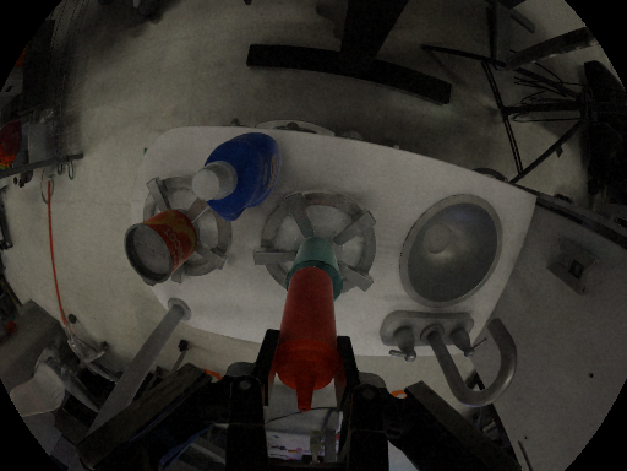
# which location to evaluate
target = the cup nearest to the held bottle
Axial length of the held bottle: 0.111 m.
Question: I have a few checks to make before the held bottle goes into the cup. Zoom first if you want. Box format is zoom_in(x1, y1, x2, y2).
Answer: zoom_in(200, 220, 430, 450)
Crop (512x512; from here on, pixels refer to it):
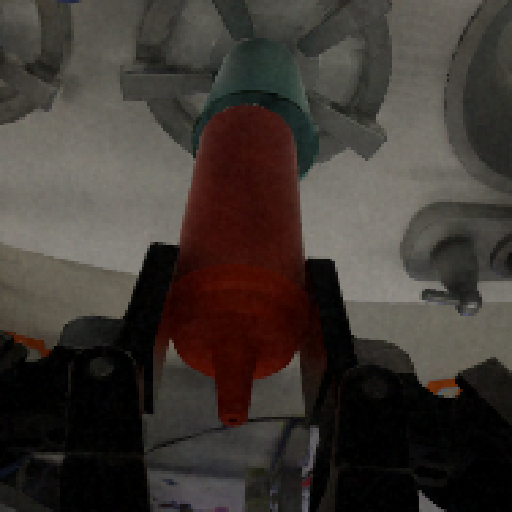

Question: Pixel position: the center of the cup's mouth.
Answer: x=254, y=146

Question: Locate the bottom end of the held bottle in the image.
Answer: x=247, y=146

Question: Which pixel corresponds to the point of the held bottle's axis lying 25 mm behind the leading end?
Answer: x=244, y=184

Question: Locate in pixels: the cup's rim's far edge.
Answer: x=250, y=194

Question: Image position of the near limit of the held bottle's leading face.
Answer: x=250, y=103

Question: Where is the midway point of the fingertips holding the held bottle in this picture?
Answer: x=238, y=280

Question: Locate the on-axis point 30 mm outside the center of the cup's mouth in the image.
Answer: x=251, y=194

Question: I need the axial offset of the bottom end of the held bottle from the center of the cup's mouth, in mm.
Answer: 9

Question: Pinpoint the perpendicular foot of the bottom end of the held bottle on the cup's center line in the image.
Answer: x=253, y=158

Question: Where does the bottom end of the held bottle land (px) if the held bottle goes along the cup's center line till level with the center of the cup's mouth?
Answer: x=248, y=134

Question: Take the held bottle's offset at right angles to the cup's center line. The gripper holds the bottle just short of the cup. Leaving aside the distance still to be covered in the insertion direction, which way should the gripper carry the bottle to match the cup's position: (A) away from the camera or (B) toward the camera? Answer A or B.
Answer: A

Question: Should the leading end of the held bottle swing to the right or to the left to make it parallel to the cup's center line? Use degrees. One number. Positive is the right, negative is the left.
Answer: 1

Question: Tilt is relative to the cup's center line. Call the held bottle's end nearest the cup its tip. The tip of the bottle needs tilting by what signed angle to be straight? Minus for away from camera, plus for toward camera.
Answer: +3°
